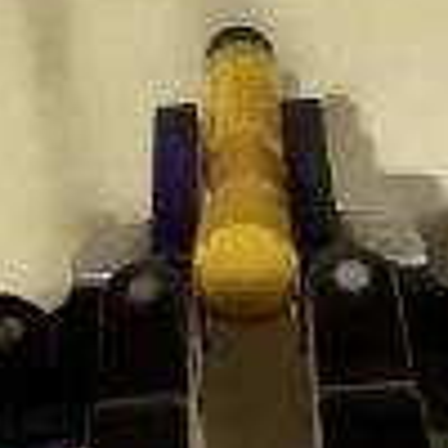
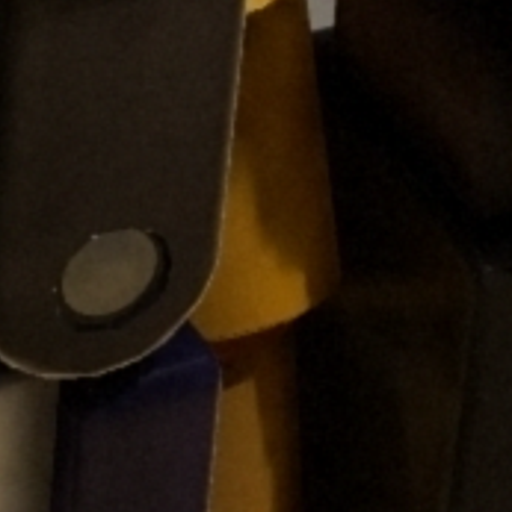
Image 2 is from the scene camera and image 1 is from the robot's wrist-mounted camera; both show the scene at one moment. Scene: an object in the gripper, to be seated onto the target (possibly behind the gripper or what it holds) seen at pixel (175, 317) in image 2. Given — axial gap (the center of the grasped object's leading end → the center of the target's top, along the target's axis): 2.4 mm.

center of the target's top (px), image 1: [248, 209]
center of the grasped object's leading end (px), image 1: [244, 235]
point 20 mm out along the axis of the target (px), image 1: [252, 282]
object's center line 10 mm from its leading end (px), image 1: [245, 262]
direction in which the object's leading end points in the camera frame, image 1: [0.03, -0.17, 0.99]
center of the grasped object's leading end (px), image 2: [185, 300]
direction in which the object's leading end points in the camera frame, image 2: [0.12, 0.95, 0.28]
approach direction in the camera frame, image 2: [0.05, 0.91, 0.41]
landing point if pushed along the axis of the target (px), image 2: [187, 344]
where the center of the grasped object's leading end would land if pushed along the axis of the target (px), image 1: [244, 228]
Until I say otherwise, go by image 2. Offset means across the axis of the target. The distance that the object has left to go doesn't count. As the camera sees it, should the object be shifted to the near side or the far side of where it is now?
the far side
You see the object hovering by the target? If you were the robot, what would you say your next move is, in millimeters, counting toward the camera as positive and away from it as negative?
-3.1 mm
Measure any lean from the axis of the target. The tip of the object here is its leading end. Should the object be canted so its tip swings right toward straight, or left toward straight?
Left
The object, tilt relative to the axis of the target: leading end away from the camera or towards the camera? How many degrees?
7.6° towards
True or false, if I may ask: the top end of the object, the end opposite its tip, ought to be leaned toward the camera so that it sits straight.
True
